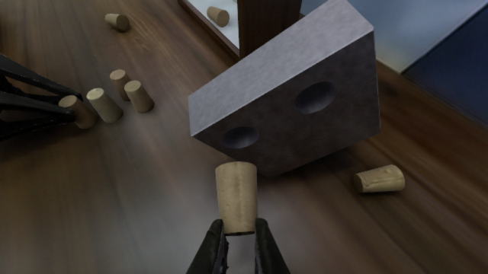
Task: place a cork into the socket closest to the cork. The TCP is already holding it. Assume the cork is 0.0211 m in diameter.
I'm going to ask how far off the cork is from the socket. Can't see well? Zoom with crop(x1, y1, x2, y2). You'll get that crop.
crop(160, 120, 310, 270)
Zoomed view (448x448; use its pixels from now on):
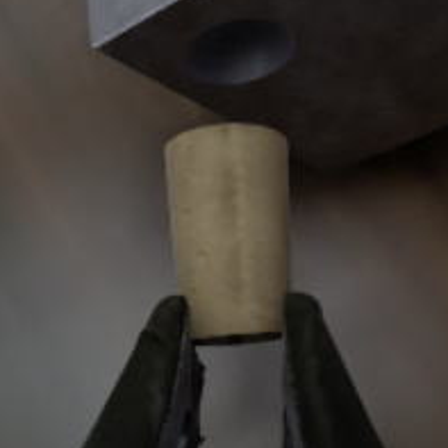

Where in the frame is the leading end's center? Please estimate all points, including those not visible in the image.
x=226, y=147

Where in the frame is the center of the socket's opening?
x=239, y=54

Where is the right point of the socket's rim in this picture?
x=295, y=42

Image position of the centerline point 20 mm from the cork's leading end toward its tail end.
x=233, y=267

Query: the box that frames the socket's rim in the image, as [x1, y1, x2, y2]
[182, 19, 294, 84]

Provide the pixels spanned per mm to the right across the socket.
5.2

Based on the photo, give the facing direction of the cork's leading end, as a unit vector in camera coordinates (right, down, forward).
[-0.08, -0.86, 0.50]

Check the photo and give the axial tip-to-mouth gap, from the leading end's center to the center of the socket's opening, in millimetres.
19.4

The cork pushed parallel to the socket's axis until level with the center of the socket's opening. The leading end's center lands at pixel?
x=208, y=54

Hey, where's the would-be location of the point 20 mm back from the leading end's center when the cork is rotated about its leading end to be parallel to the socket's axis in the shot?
x=248, y=263

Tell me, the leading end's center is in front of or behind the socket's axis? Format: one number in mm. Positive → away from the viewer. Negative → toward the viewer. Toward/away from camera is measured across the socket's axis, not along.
-2.0

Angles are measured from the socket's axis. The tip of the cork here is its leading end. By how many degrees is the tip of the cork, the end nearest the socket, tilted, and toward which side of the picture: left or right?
7° to the right

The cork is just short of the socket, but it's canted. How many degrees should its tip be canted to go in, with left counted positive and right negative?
+7°

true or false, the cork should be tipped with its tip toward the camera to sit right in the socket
false

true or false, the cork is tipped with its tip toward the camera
true

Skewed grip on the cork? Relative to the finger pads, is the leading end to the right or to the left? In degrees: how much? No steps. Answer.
3 degrees left
